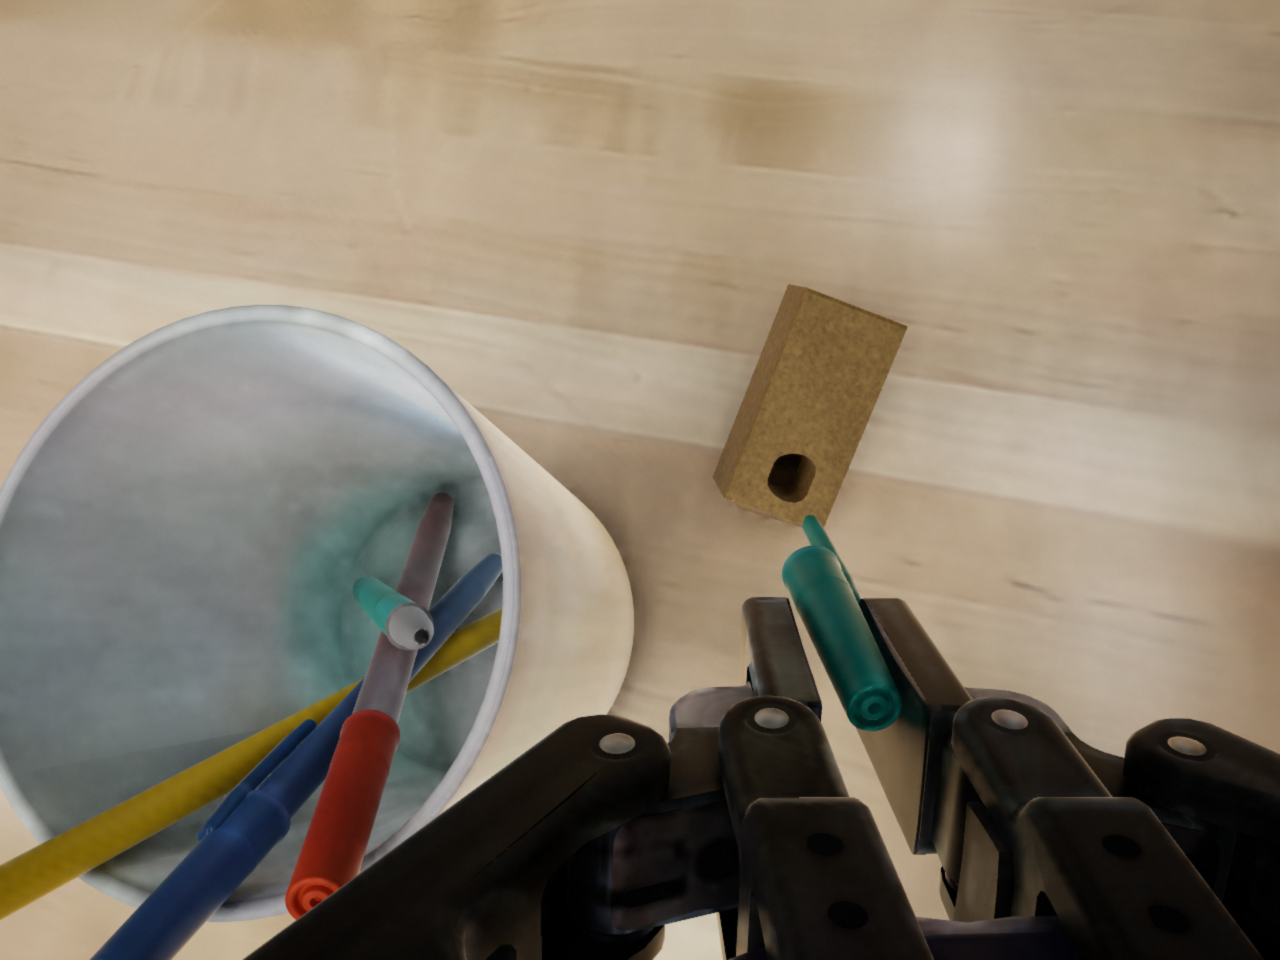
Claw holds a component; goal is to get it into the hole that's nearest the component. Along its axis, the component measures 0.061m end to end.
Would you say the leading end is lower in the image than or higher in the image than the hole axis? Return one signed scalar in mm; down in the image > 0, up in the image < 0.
5.6

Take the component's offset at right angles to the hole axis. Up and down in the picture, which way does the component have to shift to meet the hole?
Up

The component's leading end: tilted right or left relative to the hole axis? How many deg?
1° left

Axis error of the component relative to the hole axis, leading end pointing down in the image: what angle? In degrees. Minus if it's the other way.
-11

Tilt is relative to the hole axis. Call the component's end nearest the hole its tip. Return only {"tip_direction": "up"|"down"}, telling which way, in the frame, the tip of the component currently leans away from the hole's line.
{"tip_direction": "up"}
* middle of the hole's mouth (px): (791, 477)
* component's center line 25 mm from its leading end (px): (839, 585)
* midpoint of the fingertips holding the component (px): (820, 650)
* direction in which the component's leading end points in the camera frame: [-0.06, -0.40, 0.92]
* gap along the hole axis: 12.8 mm
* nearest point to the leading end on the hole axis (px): (804, 492)
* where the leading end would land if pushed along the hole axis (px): (794, 504)
